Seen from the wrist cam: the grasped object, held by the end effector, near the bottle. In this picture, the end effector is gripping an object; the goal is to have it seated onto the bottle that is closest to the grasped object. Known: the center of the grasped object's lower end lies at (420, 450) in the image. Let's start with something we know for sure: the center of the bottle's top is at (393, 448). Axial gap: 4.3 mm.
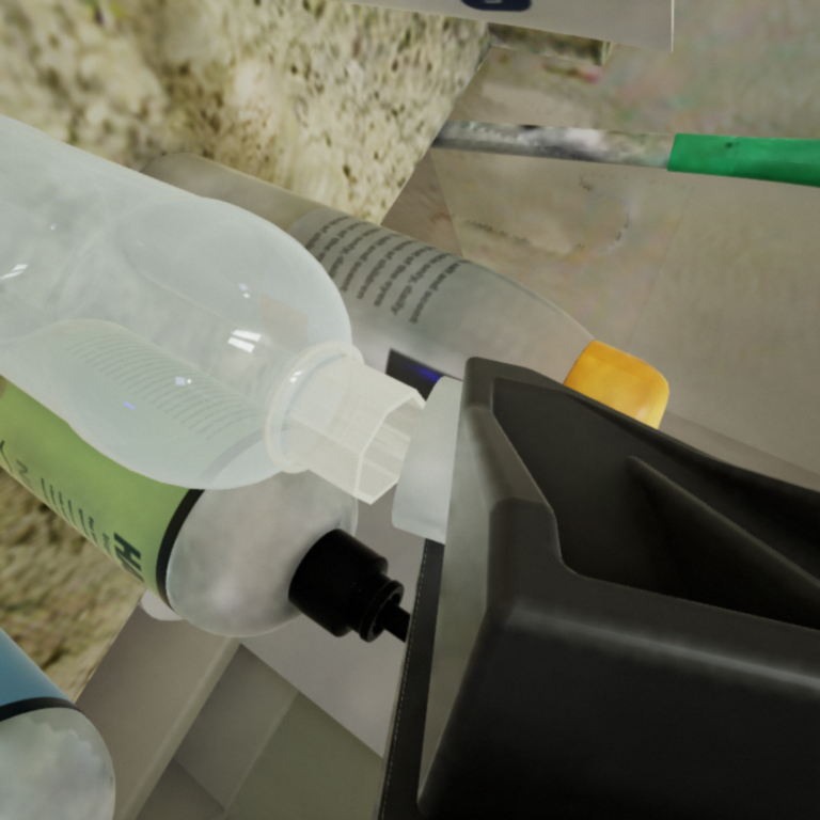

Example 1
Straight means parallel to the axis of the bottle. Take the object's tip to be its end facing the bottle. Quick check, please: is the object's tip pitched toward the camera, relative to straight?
Yes
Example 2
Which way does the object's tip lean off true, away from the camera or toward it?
Toward
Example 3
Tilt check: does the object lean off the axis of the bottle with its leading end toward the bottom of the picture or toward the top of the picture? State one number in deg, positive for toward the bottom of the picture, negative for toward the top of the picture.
9.4
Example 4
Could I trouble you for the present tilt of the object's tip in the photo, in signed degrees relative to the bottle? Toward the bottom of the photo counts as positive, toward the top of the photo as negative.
+9.4°
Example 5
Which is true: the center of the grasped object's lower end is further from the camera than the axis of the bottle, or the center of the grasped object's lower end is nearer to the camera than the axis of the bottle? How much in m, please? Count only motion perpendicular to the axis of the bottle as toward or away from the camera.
0.0019 m further
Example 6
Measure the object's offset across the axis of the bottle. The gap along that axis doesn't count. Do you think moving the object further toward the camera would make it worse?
No
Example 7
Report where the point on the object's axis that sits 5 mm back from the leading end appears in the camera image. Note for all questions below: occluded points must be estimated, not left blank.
(446, 459)
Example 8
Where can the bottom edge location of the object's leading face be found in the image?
(394, 526)
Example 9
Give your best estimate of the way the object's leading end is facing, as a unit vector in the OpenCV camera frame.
[-0.93, -0.30, 0.19]
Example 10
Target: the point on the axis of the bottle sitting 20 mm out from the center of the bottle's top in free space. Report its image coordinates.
(488, 500)
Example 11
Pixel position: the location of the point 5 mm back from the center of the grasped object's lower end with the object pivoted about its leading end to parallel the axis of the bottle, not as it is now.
(443, 463)
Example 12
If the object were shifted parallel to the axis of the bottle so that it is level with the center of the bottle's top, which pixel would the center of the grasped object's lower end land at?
(401, 440)
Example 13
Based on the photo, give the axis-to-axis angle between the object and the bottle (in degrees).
14.9
